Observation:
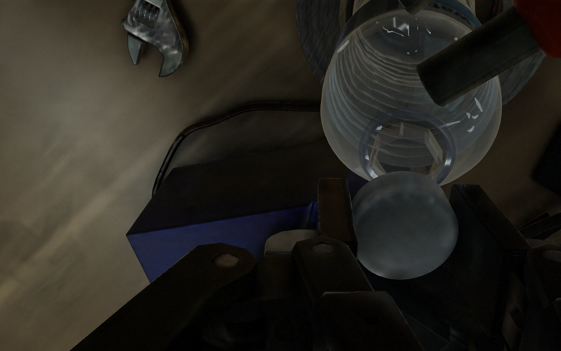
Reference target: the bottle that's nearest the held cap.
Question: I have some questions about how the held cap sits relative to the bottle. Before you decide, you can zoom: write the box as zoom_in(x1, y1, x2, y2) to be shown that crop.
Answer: zoom_in(320, 130, 520, 330)
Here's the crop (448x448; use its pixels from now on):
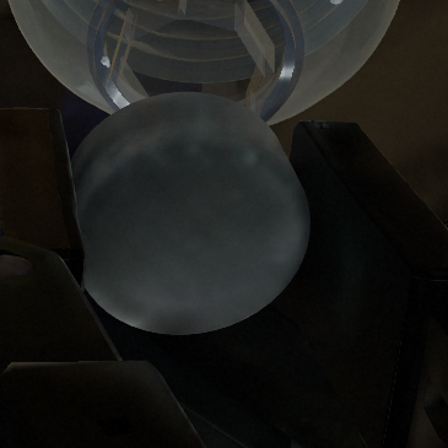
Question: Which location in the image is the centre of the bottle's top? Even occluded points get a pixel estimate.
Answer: (189, 80)
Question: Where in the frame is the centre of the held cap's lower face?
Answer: (174, 191)
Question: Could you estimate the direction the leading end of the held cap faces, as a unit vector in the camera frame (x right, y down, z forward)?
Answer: [0.00, -0.51, 0.86]
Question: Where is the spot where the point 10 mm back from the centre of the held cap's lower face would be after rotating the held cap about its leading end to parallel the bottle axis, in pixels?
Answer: (169, 241)
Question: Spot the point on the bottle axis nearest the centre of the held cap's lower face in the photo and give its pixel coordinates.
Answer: (178, 195)
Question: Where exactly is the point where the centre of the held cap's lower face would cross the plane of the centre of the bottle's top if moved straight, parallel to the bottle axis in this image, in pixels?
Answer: (185, 76)
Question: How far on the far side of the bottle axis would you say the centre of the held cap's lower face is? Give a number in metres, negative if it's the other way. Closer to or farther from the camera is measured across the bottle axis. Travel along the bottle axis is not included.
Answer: -0.0005
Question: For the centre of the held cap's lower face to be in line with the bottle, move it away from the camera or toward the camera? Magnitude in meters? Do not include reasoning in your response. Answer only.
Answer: away, 0.0005 m
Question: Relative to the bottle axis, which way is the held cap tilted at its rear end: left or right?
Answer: right
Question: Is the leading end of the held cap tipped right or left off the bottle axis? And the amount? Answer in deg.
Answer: left, 12 degrees
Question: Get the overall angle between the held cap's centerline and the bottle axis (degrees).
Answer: 12 degrees
